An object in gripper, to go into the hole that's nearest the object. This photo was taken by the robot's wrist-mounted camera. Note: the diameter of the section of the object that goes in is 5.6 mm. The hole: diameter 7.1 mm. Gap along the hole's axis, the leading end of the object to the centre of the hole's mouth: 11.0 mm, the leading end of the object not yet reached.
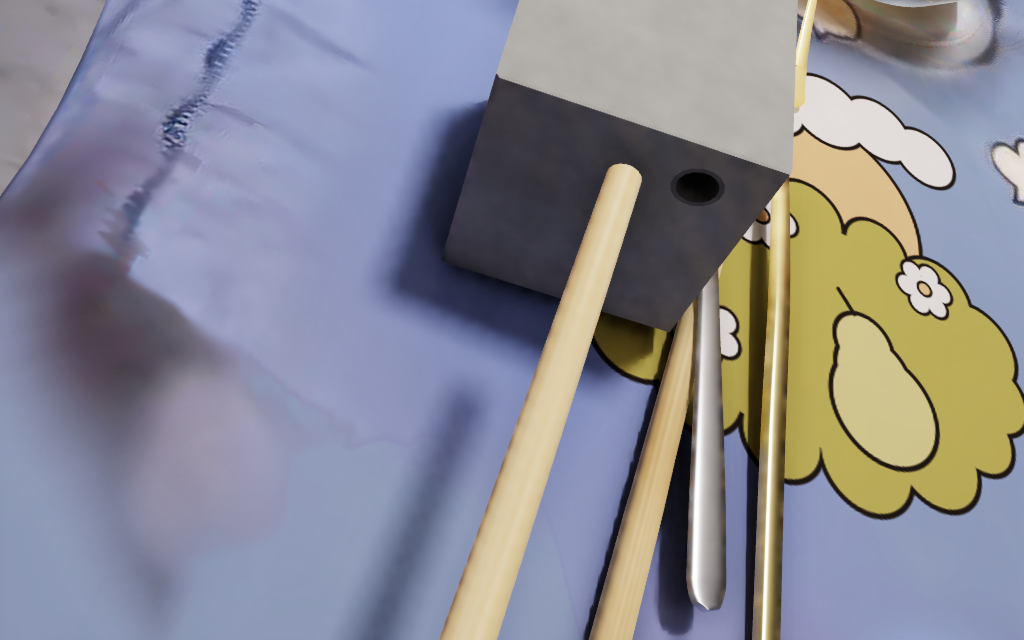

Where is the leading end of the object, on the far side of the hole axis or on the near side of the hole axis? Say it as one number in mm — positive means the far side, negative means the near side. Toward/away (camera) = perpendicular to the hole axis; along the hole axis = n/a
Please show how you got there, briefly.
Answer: Leading end at [625, 173], hole at [697, 187]
Gap along the axis ≈ 11.0 mm
Pushed straight in, it lands at [634, 123]
Its miss has a component of 57.0 px to the near side
Scale that way ≈ 4.49 px/mm
Offset = 57.0 / 4.49 = 12.7 mm
Answer: -12.7
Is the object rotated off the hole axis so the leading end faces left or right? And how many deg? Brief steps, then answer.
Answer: Leading end at [625, 173]
50 mm back along its center line: [527, 463]
If it were straight, that would be at [572, 473]
The difference has a component of 45.9 px left
At about 8.34 px/mm, that's 45.9 / 8.34 = 5.5 mm
Its back end leans asin(5.5 / 50) = 6° that way, so its leading end points right
Answer: right, 6 degrees
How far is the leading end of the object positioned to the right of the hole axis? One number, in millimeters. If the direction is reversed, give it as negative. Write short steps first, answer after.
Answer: Leading end at [625, 173], hole at [697, 187]
Gap along the axis ≈ 11.0 mm
Pushed straight in, it lands at [634, 123]
Its miss has a component of 71.6 px left
Scale that way ≈ 6.22 px/mm
Offset = 71.6 / 6.22 = 11.5 mm
Answer: -11.5
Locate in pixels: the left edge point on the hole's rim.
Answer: [675, 185]
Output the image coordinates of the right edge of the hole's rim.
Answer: [719, 190]
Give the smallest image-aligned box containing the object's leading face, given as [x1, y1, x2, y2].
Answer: [608, 159, 642, 186]
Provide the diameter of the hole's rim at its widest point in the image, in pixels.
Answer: 44 px
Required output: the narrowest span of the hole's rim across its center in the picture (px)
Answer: 30 px
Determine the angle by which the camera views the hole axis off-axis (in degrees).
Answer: 46 degrees
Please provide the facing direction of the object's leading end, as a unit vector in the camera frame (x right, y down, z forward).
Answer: [0.31, -0.79, 0.53]
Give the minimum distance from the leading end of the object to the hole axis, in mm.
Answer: 17.1 mm
